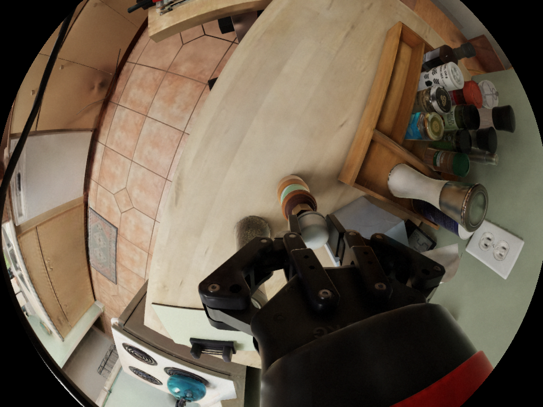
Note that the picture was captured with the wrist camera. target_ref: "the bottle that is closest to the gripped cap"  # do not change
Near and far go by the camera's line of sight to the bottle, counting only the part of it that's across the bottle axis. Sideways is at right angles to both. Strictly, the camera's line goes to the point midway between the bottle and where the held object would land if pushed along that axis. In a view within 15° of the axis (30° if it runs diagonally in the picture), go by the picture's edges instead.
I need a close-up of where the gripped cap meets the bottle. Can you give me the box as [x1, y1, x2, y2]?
[260, 180, 360, 280]
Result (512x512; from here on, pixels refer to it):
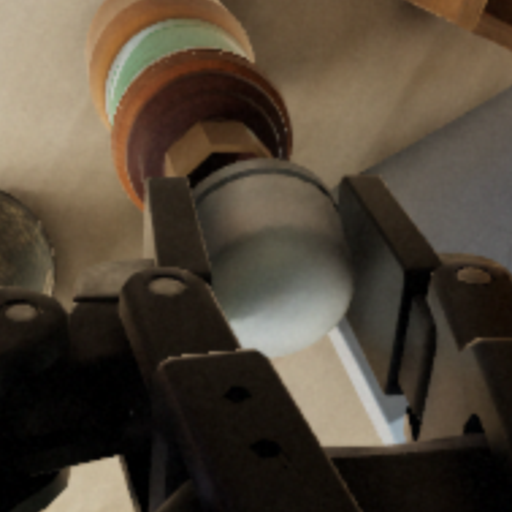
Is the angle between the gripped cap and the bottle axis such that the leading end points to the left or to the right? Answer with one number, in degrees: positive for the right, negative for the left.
7
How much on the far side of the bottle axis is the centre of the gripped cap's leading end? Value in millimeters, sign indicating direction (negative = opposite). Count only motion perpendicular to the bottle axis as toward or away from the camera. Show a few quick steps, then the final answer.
Leading end at (256, 230), bottle at (230, 198)
Gap along the axis ≈ 26.6 mm
Pushed straight on, it lands at (229, 179)
Its miss has a component of 17.0 px nearer to the camera
Scale that way ≈ 4.52 px/mm
Offset = 17.0 / 4.52 = 3.8 mm
So: -3.8
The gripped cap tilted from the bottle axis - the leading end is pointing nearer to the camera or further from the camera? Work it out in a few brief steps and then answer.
If it were straight, the gripped cap would be seen about 26° from end-on
It's seen about 36° from end-on
Its tail end leans 36 - 26 = 10° further from the camera, so its leading end points nearer to the camera
So: Nearer
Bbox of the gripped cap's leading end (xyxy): [172, 157, 337, 297]
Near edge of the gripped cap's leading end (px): (222, 166)
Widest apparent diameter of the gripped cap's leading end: 168 px
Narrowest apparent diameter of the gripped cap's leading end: 136 px
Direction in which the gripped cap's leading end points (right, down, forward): [0.01, -0.47, 0.88]
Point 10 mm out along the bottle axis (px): (239, 217)
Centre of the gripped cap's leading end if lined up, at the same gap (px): (256, 251)
